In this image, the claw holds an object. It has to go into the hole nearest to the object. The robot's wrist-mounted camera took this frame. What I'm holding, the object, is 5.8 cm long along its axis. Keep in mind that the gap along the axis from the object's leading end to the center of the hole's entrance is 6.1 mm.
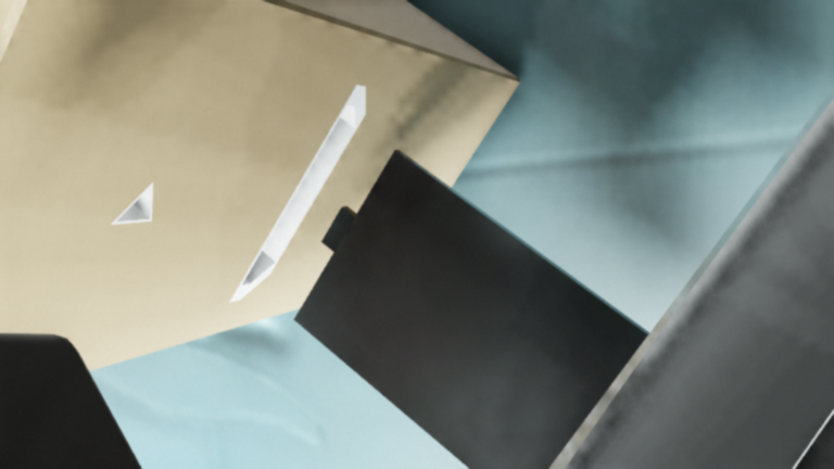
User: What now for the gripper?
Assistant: It's lined up and straight, so push it straight in.
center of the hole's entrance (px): (303, 198)
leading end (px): (334, 224)
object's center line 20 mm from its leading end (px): (444, 311)
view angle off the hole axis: 65.9°
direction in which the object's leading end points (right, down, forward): [-0.76, -0.58, 0.28]
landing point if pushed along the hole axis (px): (303, 198)
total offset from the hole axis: 0.1 mm
